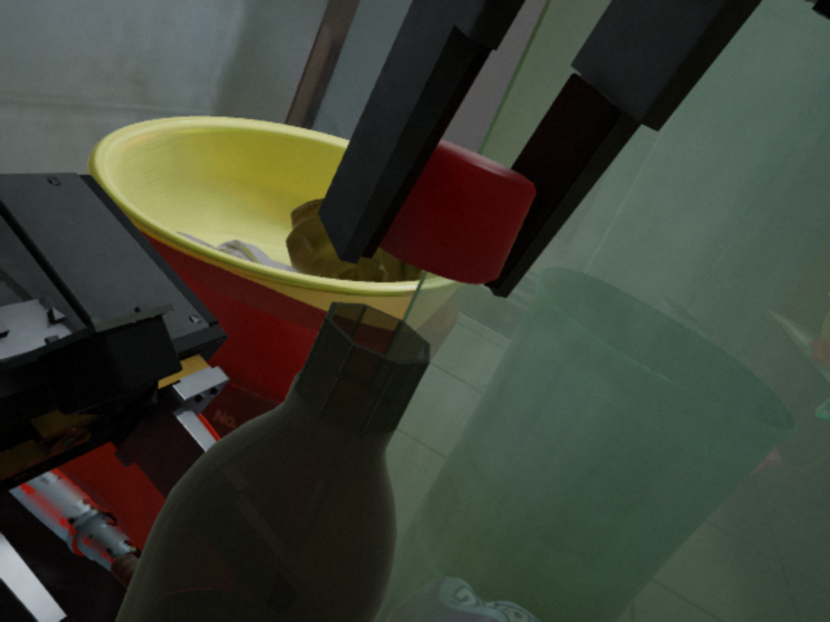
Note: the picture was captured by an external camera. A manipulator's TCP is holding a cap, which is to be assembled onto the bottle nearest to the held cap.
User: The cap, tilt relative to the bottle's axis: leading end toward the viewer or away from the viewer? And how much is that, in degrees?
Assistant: toward, 4°

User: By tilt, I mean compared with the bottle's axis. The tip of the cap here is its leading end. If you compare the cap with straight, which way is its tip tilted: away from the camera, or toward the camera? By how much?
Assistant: Toward the camera, 4 degrees

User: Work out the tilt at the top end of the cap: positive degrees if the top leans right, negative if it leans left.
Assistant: -3°

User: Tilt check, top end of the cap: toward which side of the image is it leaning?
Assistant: Left

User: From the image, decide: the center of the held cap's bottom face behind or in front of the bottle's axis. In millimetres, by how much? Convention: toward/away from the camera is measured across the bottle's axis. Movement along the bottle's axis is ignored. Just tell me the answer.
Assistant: behind, 1.9 mm

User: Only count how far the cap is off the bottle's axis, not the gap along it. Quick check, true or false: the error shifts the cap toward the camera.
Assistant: False
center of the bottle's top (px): (380, 331)
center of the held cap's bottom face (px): (426, 255)
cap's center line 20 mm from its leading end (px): (463, 167)
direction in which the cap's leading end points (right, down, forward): [-0.37, 0.88, 0.28]
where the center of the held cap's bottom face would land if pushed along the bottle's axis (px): (389, 332)
